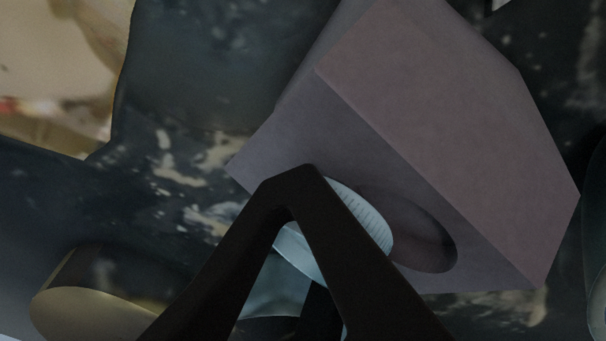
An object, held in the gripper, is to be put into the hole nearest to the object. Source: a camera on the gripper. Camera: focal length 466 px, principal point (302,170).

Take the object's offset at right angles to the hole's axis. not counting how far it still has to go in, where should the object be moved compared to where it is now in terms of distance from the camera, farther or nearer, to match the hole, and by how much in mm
farther, 0.9 mm

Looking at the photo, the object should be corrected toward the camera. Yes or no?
No

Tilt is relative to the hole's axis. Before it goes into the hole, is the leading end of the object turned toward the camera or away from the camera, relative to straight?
toward

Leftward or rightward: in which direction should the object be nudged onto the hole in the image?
Rightward

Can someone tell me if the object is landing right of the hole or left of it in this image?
It's landing left of it.
